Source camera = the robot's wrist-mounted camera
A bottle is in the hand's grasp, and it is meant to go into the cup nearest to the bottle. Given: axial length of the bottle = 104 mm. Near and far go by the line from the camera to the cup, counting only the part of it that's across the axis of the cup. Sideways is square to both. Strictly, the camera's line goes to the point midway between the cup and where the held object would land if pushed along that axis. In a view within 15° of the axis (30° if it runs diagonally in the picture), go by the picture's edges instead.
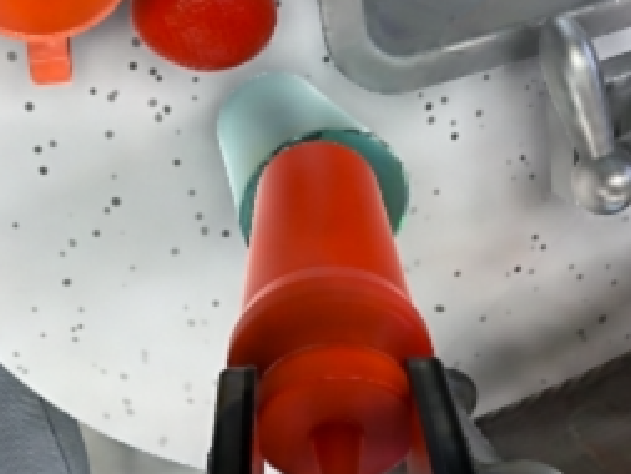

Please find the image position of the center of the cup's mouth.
(327, 208)
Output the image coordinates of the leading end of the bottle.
(317, 193)
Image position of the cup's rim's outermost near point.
(285, 146)
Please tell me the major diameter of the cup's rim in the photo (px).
166 px
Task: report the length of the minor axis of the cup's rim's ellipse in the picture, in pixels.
140 px
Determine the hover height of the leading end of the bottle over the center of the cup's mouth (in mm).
8.7 mm
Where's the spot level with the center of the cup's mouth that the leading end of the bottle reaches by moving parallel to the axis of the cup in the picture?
(308, 179)
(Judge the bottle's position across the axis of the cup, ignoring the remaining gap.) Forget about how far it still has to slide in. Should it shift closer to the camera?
No
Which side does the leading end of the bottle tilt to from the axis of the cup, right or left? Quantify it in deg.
Right, 13.0°
